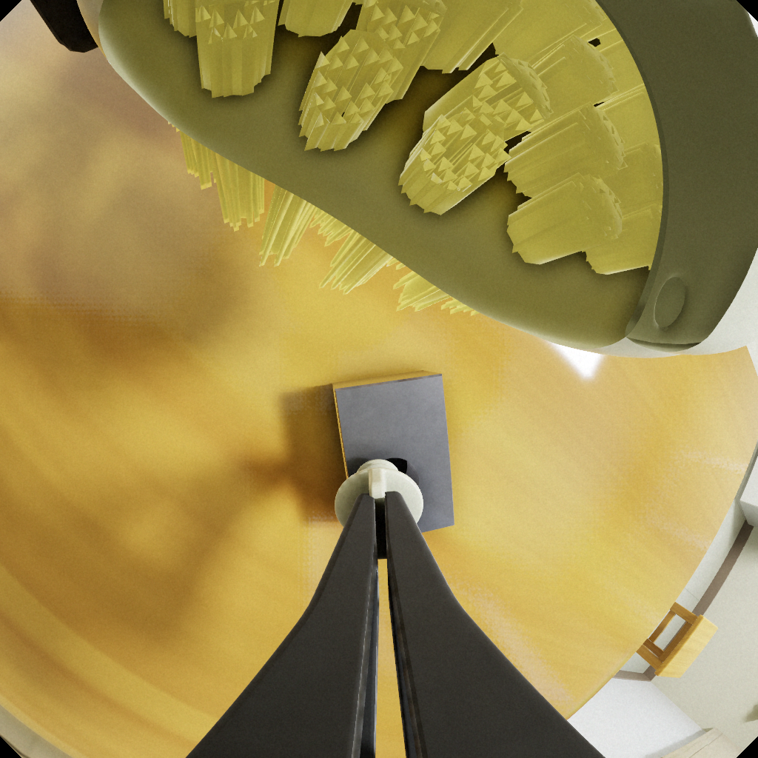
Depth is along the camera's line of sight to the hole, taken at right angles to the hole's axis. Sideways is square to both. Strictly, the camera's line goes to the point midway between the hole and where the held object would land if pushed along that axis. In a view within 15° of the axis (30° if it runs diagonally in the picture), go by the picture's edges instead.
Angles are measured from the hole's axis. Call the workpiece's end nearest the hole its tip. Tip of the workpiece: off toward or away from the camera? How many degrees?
Toward, 5°
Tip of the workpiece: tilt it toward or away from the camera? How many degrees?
Away, 5°
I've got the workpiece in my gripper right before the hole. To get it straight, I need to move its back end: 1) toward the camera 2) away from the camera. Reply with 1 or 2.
1
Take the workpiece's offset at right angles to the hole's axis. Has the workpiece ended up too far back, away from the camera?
No
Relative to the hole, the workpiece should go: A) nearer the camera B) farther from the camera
B
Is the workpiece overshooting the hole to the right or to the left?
left
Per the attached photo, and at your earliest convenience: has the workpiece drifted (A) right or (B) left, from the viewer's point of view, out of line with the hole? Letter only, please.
B
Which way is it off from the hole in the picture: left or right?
Left
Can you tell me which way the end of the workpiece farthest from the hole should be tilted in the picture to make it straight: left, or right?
Right
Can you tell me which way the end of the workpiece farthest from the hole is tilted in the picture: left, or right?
Left
